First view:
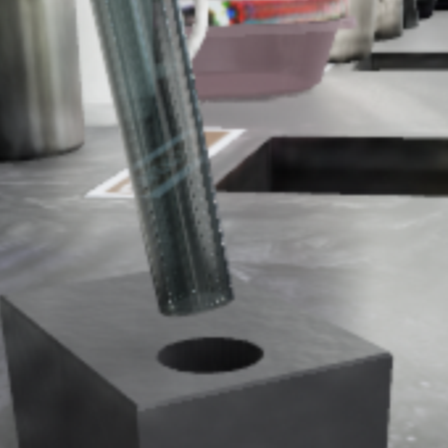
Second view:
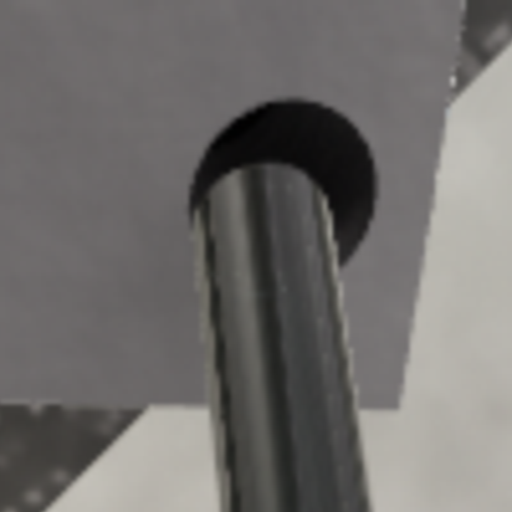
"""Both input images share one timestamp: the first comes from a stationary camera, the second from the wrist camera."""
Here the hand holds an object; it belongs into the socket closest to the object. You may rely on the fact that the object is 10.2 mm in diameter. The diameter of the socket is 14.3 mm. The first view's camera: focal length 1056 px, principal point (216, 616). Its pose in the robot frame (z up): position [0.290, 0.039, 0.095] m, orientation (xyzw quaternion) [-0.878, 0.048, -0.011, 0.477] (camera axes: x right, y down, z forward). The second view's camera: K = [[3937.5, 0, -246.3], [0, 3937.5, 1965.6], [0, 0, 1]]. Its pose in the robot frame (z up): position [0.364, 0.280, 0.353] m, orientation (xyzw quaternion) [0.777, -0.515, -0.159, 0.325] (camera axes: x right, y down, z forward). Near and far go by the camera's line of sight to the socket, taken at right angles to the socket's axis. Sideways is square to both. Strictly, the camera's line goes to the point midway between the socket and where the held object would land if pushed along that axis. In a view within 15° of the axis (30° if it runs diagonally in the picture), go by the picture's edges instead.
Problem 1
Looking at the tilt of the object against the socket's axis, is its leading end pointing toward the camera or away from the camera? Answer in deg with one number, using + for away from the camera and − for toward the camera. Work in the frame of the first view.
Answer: -2

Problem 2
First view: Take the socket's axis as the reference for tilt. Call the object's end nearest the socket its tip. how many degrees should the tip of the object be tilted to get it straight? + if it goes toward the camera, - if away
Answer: -2°

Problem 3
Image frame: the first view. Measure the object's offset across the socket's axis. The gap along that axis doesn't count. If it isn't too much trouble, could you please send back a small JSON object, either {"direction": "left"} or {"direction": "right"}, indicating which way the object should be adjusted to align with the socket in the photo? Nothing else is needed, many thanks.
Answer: {"direction": "right"}

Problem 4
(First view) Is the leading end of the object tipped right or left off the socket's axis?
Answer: Right

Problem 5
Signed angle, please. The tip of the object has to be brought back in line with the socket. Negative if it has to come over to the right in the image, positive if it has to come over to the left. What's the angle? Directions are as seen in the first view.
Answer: 10°

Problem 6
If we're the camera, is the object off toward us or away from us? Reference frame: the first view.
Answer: away from us

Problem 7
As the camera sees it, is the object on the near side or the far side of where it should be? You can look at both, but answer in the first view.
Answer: the far side
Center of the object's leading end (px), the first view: (197, 303)
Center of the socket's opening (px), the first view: (209, 354)
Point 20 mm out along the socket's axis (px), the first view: (205, 196)
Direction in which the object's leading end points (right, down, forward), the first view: [0.20, 0.84, 0.51]
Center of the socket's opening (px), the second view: (282, 199)
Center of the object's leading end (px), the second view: (261, 230)
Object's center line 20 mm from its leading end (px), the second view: (277, 365)
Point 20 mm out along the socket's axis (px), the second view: (335, 294)
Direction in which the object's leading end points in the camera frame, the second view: [0.02, -0.76, 0.65]
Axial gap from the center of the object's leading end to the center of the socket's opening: 6 mm
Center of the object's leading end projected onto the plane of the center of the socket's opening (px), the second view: (246, 202)
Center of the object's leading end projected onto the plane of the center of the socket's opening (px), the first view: (199, 349)

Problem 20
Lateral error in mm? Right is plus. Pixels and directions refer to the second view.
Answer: -2 mm
